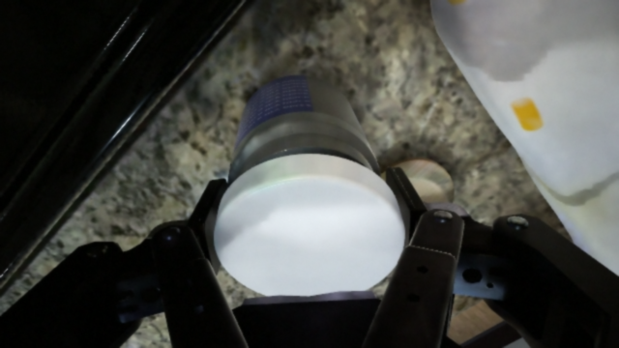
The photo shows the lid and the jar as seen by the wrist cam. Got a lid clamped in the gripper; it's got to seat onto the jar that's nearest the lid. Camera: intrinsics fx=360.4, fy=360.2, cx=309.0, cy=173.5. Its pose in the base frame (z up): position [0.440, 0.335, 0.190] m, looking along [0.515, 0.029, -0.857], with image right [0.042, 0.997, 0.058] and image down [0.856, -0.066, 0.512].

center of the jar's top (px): (307, 216)
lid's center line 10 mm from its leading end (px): (309, 248)
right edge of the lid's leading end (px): (400, 222)
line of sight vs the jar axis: 38°
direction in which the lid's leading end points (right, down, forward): [-0.01, -0.63, 0.78]
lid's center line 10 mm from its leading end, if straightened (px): (310, 245)
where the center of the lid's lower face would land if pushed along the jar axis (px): (308, 217)
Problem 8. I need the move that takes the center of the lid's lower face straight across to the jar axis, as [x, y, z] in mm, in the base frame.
[-0.4, -0.2, 0.0]
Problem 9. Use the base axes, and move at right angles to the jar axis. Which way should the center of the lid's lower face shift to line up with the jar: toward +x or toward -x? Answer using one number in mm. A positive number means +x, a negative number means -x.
0
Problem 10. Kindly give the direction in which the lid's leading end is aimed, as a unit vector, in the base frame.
[-0.14, 0.05, -0.99]
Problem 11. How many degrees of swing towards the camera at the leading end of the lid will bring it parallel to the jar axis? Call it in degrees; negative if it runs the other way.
-8
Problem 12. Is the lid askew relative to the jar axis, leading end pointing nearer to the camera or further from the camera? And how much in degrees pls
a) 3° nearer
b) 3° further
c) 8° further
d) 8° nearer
d
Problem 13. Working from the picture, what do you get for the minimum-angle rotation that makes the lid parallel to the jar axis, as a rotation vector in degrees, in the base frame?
[-3, -8, 0]
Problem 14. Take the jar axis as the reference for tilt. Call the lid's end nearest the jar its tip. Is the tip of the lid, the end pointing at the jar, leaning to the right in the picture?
Yes
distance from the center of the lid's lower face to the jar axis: 0 mm
